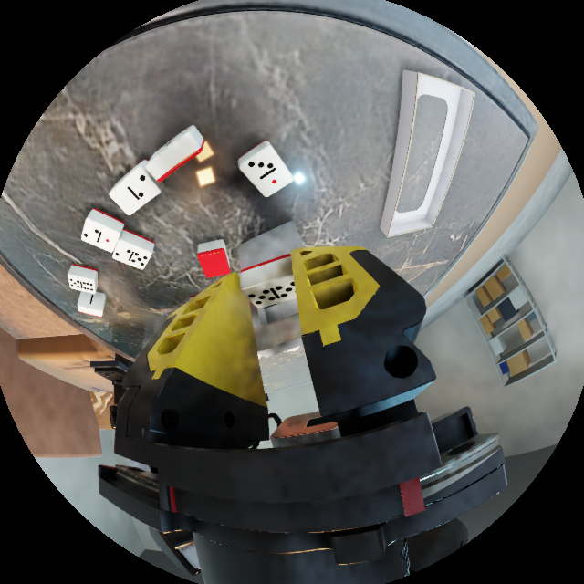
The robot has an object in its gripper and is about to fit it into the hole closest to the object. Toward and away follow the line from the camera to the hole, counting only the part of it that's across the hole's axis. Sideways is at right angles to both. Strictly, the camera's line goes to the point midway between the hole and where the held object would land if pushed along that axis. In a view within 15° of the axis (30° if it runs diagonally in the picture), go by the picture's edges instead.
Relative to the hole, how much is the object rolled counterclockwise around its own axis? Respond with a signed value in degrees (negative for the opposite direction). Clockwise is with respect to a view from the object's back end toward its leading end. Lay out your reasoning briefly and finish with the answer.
Across its leading end, its midline runs from (257, 299) to (305, 285)
Matched to the hole, that would run from (257, 301) to (305, 282)
So it's rolled about 7° clockwise
Answer: -7

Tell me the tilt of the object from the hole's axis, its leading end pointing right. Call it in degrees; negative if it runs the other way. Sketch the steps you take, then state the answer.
Leading end at (281, 292)
20 mm back along its center line: (267, 273)
If it were straight, that would be at (266, 274)
The difference has a component of 1.3 px right
At about 2.11 px/mm, that's 1.3 / 2.11 = 0.6 mm
Its back end leans asin(0.6 / 20) = 2° that way, so its leading end points left
Answer: -2

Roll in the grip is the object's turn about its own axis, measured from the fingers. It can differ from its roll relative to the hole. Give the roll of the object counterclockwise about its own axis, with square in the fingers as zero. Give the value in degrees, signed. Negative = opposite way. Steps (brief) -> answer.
Across its leading end, its midline runs from (257, 299) to (305, 285)
Square in the fingers, that would run from (257, 300) to (305, 284)
So it's rolled about 2° clockwise
Answer: -2
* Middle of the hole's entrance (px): (282, 304)
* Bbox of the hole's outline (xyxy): [256, 281, 313, 326]
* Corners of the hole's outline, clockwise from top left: (256, 301), (304, 281), (313, 306), (261, 326)
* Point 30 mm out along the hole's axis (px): (261, 280)
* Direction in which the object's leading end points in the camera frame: [0.29, 0.46, 0.84]
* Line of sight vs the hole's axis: 31°
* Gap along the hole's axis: 13.3 mm
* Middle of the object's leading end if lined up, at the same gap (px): (274, 294)
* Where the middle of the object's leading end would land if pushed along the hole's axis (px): (288, 301)
